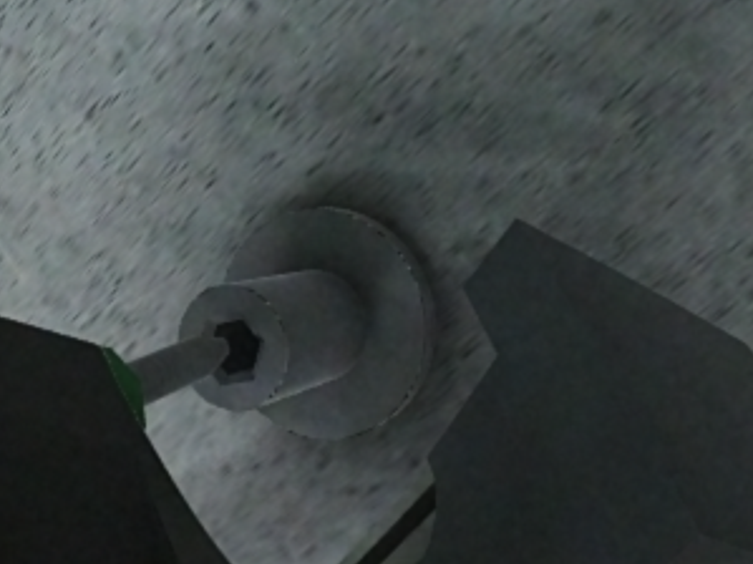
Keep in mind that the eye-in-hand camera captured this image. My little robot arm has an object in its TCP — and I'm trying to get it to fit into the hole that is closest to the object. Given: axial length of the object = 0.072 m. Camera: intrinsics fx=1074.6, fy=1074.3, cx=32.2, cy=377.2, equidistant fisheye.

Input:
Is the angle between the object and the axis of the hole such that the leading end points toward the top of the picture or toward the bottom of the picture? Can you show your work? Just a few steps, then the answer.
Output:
Leading end at [222, 346]
20 mm back along its center line: [150, 378]
If it were straight, that would be at [154, 364]
The difference has a component of 12.2 px toward the bottom of the picture
At about 6.65 px/mm, that's 12.2 / 6.65 = 1.8 mm
Its back end leans asin(1.8 / 20) = 5° that way, so its leading end points toward the top of the picture
Final answer: up
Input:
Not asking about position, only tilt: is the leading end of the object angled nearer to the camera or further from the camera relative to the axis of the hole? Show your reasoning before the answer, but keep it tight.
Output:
If it were straight, the object would be seen about 32° from end-on
It's seen about 36° from end-on
Its back end leans 36 - 32 = 4° further from the camera, so its leading end points nearer to the camera
Final answer: nearer
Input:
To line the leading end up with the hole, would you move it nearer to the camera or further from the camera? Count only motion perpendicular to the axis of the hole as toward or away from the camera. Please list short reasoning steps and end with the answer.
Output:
Leading end at [222, 346], hole at [230, 348]
Gap along the axis ≈ 5.5 mm
Pushed straight in, it lands at [239, 342]
Its miss has a component of 9.5 px nearer to the camera
Scale that way ≈ 5.02 px/mm
Offset = 9.5 / 5.02 = 1.9 mm
Final answer: further
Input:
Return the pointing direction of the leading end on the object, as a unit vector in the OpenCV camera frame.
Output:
[0.68, -0.26, 0.69]
